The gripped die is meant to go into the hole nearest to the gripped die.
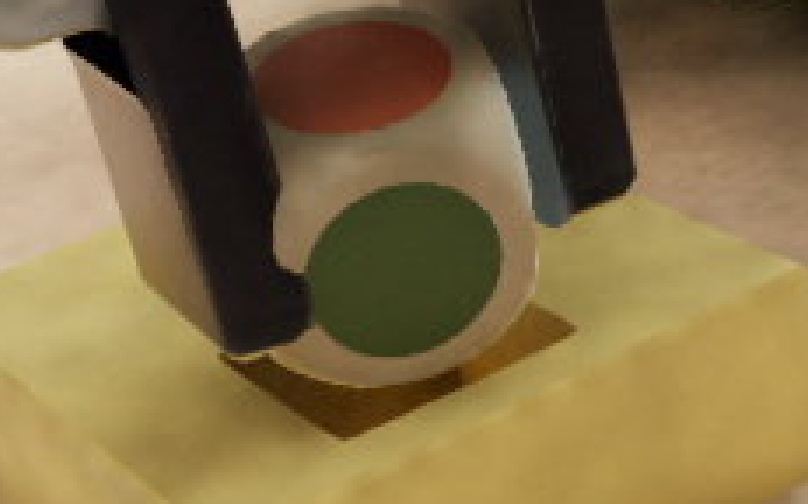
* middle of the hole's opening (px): [393, 343]
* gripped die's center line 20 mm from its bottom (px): [355, 90]
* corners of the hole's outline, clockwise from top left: [210, 355], [437, 253], [585, 330], [342, 444]
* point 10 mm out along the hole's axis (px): [367, 229]
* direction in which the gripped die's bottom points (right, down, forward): [0.12, 0.71, 0.69]
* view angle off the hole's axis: 64.0°
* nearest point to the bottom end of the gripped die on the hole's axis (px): [385, 308]
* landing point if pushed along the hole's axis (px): [395, 342]
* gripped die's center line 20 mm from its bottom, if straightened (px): [333, 69]
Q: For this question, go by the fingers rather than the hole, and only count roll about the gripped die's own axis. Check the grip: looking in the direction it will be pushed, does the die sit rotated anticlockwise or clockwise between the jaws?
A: It sits rotated clockwise between the jaws.
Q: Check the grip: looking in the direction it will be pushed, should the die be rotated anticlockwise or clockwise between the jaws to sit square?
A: It should be rotated anticlockwise between the jaws.
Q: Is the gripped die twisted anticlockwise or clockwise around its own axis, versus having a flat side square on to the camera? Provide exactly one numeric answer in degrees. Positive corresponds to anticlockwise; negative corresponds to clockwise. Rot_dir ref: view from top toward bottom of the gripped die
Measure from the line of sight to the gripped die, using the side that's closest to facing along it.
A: 9.1
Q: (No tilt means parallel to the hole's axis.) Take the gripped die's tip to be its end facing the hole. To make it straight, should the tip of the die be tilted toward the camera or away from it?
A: The tip should be tilted 11.8° toward the camera.
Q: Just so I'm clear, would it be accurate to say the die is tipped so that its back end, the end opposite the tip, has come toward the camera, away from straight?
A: Yes
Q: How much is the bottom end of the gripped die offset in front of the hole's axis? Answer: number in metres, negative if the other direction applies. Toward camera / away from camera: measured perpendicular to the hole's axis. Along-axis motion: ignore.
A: 0.0000
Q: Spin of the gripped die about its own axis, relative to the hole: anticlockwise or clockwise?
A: clockwise
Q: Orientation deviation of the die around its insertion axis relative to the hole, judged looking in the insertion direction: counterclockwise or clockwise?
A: clockwise
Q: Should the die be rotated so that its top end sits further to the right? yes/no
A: no
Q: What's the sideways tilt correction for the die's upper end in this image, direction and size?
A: Left, 3.5°
